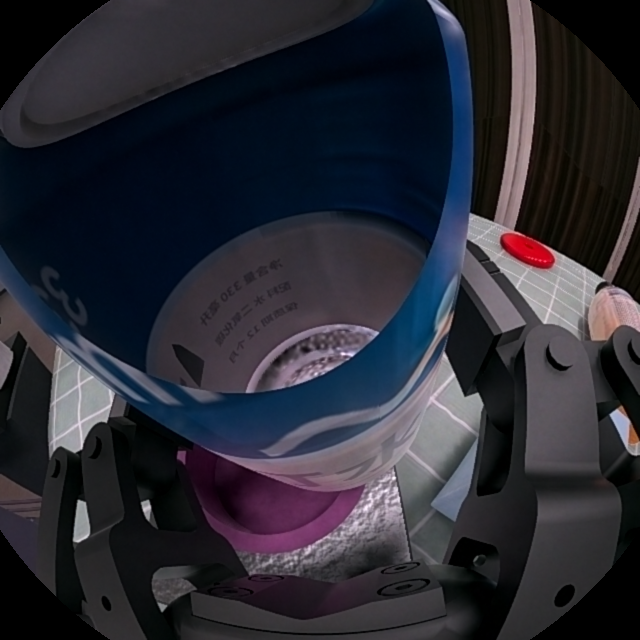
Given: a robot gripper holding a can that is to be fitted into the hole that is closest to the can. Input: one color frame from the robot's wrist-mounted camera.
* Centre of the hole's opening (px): x=263, y=449
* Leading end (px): x=333, y=408
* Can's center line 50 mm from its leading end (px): x=294, y=323
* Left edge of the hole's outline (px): x=185, y=464
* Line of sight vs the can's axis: 24 degrees
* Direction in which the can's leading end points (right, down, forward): [0.22, 0.65, 0.73]
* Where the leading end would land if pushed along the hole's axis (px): x=333, y=418
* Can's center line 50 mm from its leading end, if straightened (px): x=330, y=303
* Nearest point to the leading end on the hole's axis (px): x=257, y=441
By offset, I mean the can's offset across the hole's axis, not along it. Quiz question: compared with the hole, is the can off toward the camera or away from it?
Away from it
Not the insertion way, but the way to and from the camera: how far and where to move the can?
4.9 mm closer to the camera
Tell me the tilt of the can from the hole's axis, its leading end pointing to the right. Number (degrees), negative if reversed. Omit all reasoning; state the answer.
11
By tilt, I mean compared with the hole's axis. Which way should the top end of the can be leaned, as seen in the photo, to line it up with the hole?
Right
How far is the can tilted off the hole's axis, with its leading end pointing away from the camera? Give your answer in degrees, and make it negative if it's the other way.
3
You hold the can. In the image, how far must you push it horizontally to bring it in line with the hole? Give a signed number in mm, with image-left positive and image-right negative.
+30.5 mm
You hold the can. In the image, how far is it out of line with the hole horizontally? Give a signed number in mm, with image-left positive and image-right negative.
-30.5 mm
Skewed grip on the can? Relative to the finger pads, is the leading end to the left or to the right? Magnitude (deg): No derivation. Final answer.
Left, 1 degree
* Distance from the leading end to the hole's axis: 30.9 mm
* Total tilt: 11 degrees
